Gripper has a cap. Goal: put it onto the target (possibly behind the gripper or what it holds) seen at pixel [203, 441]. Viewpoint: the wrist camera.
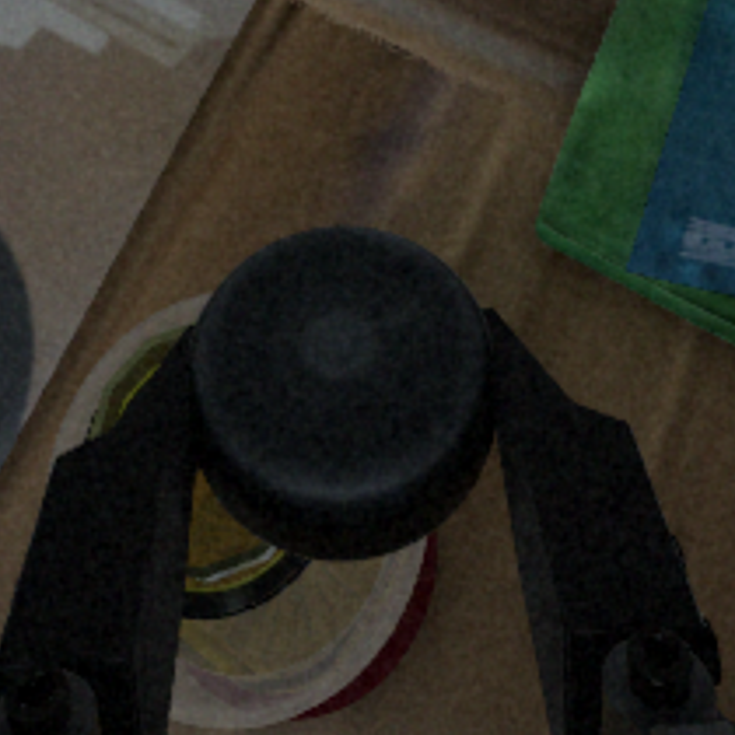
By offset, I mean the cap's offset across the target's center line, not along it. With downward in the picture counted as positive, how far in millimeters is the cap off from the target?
-2.1 mm

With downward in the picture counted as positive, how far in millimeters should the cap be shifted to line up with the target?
+2.1 mm

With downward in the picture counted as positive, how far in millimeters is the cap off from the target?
-2.1 mm

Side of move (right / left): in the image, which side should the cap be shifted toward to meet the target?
Left

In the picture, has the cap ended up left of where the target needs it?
No

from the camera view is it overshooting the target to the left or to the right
to the right

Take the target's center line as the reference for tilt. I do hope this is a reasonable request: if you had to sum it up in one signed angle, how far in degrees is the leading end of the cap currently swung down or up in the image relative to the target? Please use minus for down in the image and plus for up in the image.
-19°
